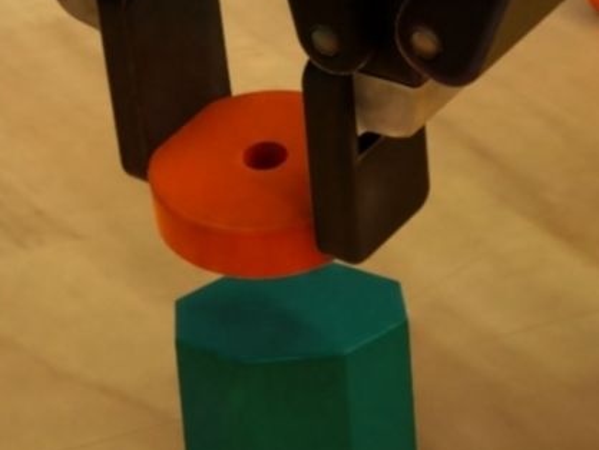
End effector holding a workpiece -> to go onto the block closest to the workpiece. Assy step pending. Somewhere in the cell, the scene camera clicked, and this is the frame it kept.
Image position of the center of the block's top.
[290, 308]
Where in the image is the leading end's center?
[270, 206]
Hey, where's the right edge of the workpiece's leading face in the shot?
[386, 193]
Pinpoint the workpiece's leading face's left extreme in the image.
[155, 219]
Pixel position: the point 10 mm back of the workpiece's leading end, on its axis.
[263, 157]
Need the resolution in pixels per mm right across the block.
6.2
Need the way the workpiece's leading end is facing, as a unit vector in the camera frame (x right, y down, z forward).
[0.13, 0.78, 0.61]
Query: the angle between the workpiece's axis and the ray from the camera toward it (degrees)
52
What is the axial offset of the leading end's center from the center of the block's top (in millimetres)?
18
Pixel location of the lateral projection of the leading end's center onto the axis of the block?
[282, 207]
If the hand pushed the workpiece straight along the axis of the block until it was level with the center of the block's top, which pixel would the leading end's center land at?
[278, 307]
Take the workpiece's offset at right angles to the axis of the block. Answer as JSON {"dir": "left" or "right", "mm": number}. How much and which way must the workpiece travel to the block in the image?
{"dir": "right", "mm": 2}
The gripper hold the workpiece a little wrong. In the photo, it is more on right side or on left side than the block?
Left side
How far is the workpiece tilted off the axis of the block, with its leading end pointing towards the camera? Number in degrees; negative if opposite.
-16
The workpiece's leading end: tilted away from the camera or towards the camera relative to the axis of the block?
away
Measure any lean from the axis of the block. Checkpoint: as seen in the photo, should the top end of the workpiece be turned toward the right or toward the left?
right
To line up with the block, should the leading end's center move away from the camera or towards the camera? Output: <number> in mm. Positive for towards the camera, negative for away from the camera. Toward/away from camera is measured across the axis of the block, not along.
1
